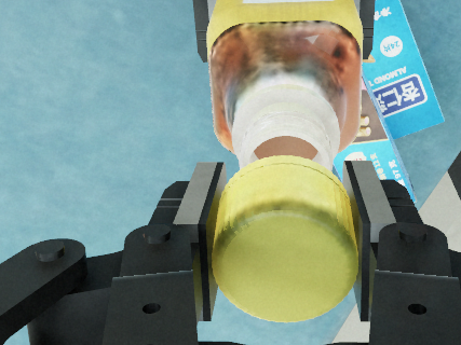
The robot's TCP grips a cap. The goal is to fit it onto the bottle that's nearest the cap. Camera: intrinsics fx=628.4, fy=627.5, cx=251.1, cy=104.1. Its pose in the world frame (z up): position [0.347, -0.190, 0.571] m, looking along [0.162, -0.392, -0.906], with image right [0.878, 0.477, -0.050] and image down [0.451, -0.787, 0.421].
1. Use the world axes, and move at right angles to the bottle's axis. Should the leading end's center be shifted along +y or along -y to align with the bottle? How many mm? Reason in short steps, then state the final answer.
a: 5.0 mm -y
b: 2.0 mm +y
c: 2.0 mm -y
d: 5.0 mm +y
Move right ≈ 0.4 mm, along [0.87, 0.50, 0.00]
Move farther from the camera ≈ 6.0 mm, along [0.50, -0.87, 0.00]
y: 0.4 × 0.5 + 6.0 × -0.87 = -5.0 mm
Answer: a
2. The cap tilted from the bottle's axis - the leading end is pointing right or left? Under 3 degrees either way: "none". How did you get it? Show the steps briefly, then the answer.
Leading end at x=284, y=210
20 mm back along its center line: x=284, y=266
If it were straight, that would be at x=284, y=266
The difference has a component of 0.5 px right
At about 4.84 px/mm, that's 0.5 / 4.84 = 0.1 mm
Its tail end leans asin(0.1 / 20) = 0° that way
Answer: none
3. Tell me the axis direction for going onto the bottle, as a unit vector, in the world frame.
[0.00, 0.00, -1.00]
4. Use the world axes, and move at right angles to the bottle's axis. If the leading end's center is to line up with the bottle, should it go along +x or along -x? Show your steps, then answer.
Move right ≈ 0.4 mm, along [0.87, 0.50, 0.00]
Move farther from the camera ≈ 6.0 mm, along [0.50, -0.87, 0.00]
x: 0.4 × 0.87 + 6.0 × 0.5 = 3.3 mm
Answer: +x
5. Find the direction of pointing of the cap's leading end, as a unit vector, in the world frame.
[-0.01, 0.00, -1.00]
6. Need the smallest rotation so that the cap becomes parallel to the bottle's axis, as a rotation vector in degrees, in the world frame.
[0, 0, 0]
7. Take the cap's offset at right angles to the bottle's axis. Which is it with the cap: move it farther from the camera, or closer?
Move it farther from the camera, 6.0 mm.
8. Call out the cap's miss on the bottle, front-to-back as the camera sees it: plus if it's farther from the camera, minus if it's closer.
-6.0 mm
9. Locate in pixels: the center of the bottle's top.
x=285, y=169
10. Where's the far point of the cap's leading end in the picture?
x=284, y=262
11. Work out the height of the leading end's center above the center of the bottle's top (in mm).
28.8 mm
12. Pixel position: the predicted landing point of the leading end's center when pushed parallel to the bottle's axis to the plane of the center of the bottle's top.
x=284, y=150
